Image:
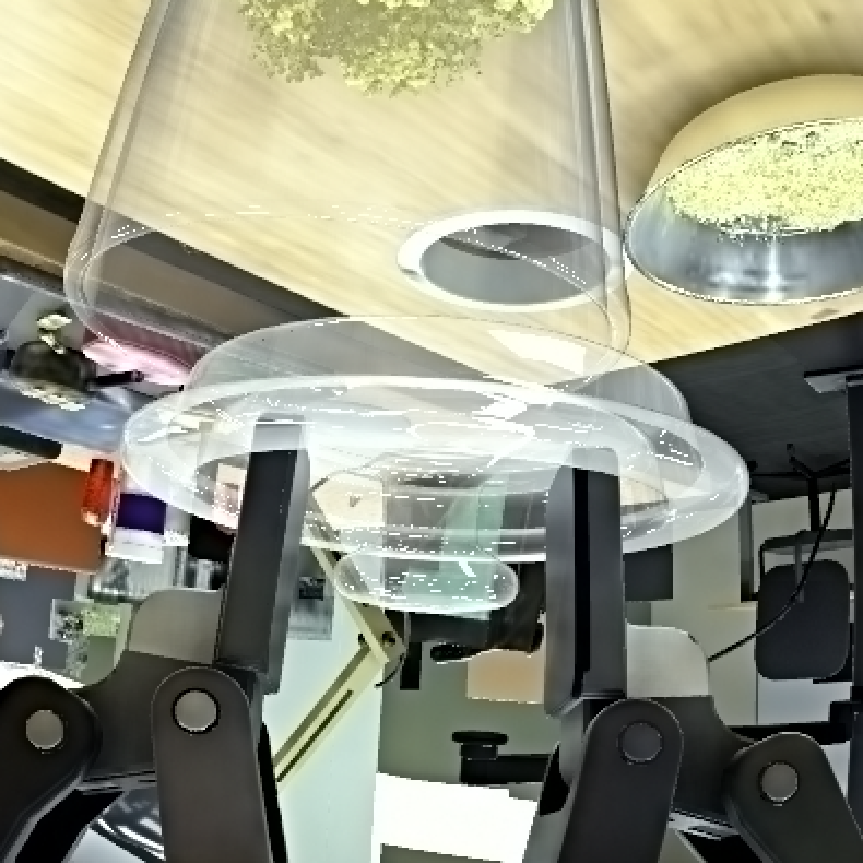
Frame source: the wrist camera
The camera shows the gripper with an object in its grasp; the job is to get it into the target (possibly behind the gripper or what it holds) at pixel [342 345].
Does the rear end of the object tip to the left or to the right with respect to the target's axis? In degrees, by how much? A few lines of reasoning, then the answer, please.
Leading end at [436, 414]
20 mm back along its center line: [428, 543]
If it were straight, that would be at [429, 544]
The difference has a component of 2.0 px to the left
At about 6.91 px/mm, that's 2.0 / 6.91 = 0.3 mm
Its rear end leans asin(0.3 / 20) = 1° that way, so its leading end points to the right
=> 1° left
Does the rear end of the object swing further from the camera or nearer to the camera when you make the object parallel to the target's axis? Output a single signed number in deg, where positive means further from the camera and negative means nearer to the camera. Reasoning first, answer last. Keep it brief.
If it were straight, the object would be seen about 75° from end-on
It's seen about 72° from end-on
Its rear end leans 75 - 72 = 3° nearer to the camera, so its leading end points further from the camera
=> 3
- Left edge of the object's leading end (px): [194, 390]
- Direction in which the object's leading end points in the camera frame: [0.07, -0.86, 0.51]
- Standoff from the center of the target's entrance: 9.0 mm
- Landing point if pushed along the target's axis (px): [439, 358]
